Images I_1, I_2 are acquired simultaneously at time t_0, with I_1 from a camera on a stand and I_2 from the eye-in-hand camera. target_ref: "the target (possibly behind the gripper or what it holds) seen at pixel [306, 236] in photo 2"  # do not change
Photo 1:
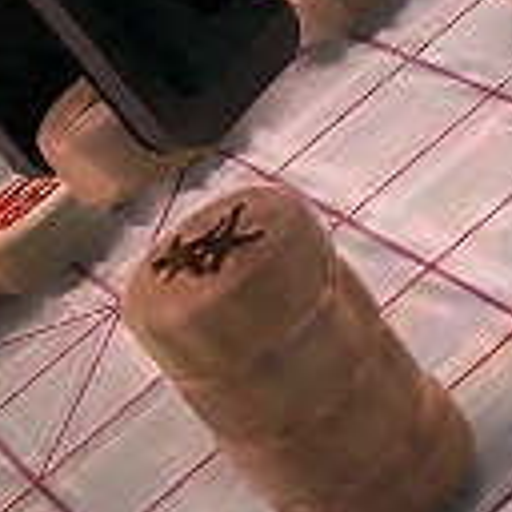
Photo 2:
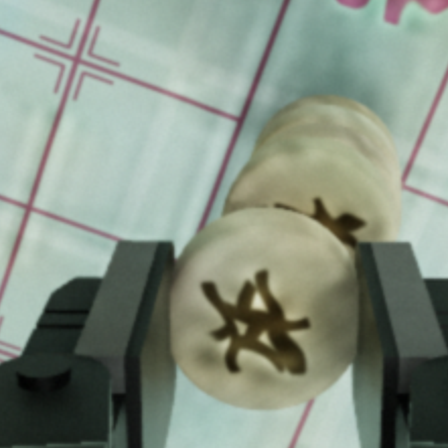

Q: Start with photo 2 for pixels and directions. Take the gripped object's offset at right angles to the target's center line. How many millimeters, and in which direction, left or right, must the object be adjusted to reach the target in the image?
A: 4 mm, right
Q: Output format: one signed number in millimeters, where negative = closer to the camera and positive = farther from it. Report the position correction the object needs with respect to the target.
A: -4
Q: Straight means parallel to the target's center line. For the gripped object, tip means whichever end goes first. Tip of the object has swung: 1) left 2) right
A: 1
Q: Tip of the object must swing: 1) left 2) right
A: 2
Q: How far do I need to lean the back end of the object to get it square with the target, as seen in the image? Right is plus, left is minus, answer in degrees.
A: -5°
